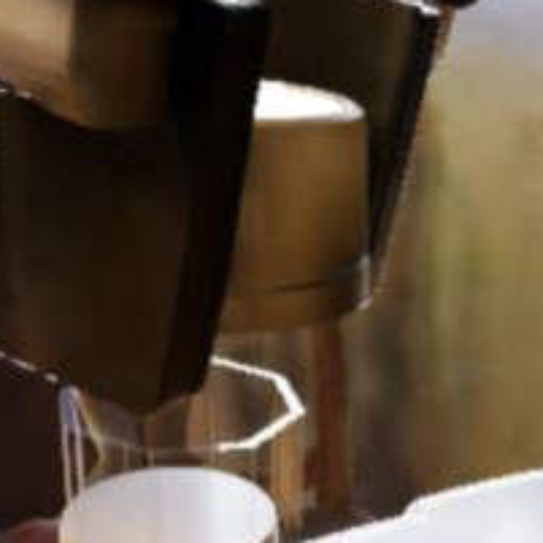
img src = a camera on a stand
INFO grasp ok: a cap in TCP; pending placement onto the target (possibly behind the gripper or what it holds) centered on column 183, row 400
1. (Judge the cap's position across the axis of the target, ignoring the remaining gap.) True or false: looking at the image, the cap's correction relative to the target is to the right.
False
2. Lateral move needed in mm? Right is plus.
-4 mm
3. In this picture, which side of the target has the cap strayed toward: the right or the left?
It has strayed toward the right.
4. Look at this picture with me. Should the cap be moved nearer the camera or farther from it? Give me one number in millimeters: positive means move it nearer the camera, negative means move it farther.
-2 mm
